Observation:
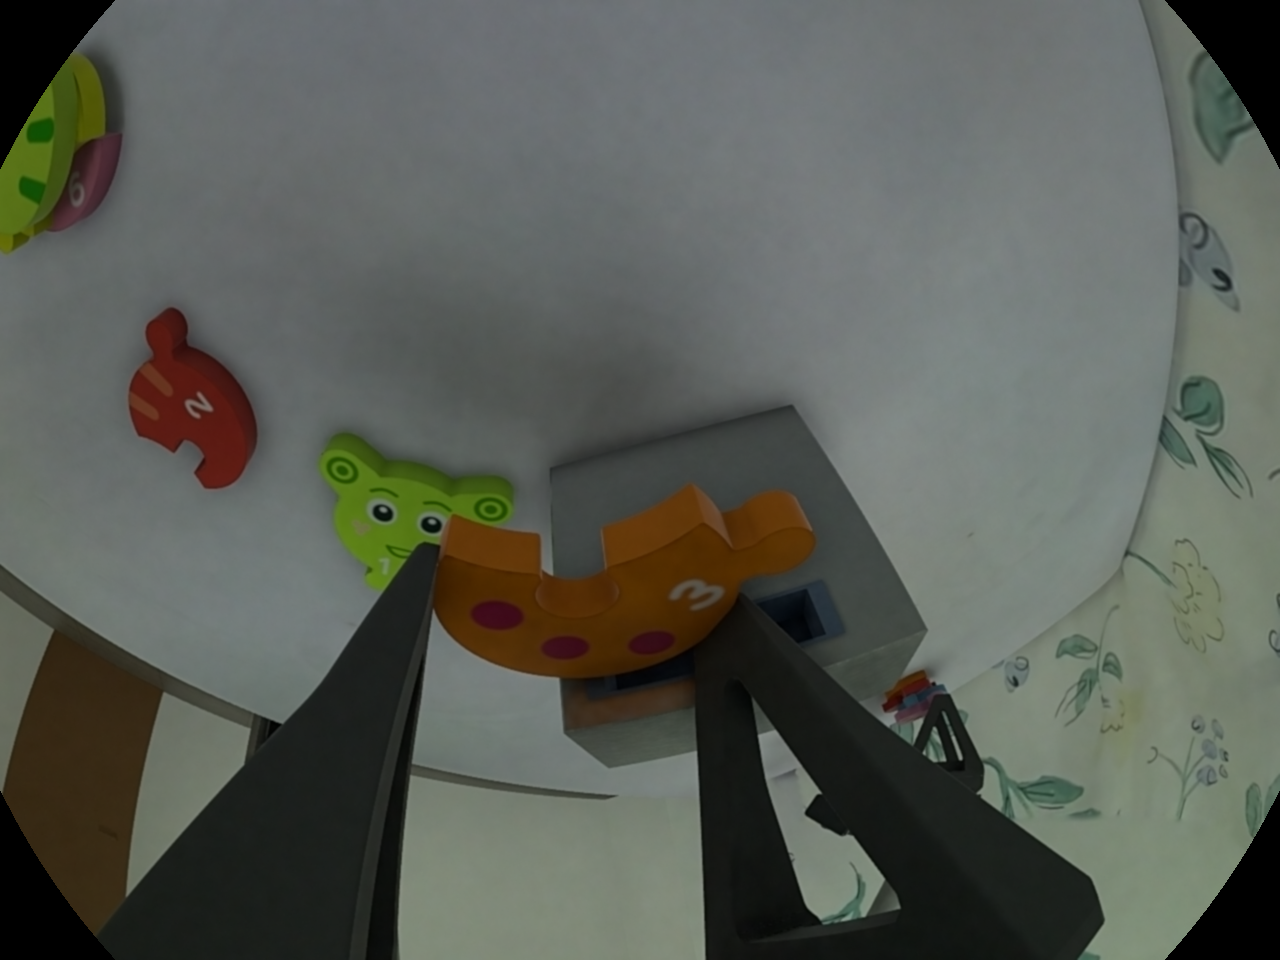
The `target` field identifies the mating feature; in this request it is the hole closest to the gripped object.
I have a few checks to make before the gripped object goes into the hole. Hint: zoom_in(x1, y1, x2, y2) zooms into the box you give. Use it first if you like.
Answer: zoom_in(400, 350, 940, 890)
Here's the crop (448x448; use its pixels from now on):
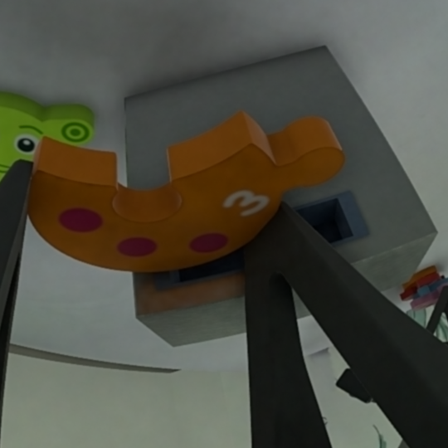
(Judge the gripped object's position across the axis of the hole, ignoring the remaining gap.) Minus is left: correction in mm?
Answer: 17.1 mm
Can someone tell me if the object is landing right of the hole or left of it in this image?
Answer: It's landing left of it.
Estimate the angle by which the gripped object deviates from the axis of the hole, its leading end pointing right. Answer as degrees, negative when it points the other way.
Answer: 1.4
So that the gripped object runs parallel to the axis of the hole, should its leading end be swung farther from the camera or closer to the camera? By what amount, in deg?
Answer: farther, 1.1°
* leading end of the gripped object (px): (187, 252)
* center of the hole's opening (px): (257, 241)
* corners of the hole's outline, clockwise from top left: (165, 243), (337, 197), (353, 235), (171, 284)
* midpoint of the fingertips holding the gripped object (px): (152, 202)
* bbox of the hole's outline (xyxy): [165, 197, 353, 284]
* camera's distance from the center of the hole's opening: 10.1 cm
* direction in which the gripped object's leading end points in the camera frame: [0.24, 0.70, 0.67]
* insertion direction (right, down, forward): [0.21, 0.70, 0.68]
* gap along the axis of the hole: 2.2 mm
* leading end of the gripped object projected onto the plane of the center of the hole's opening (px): (189, 256)
